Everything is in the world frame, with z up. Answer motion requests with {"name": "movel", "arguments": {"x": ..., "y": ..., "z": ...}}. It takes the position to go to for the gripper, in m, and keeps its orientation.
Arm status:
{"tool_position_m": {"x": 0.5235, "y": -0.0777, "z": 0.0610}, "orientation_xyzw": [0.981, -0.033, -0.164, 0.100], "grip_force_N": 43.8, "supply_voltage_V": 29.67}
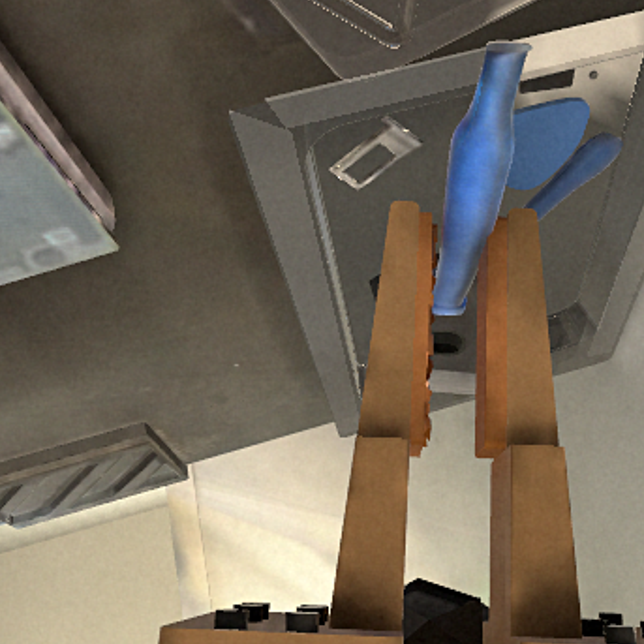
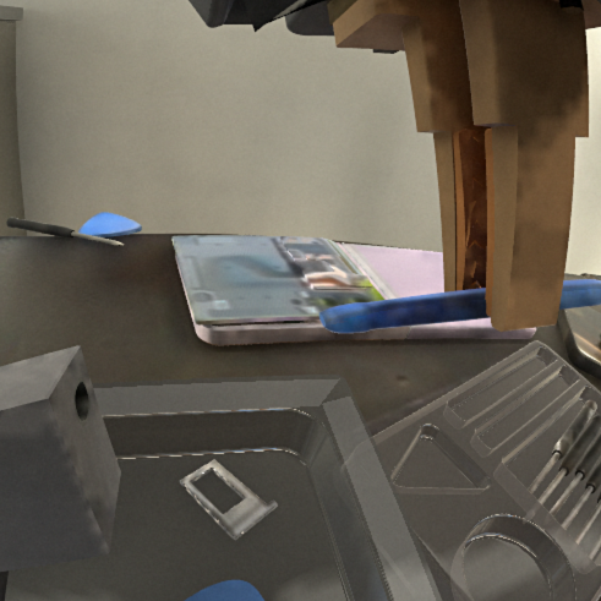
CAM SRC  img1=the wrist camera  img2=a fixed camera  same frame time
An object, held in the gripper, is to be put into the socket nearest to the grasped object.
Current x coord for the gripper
0.5235
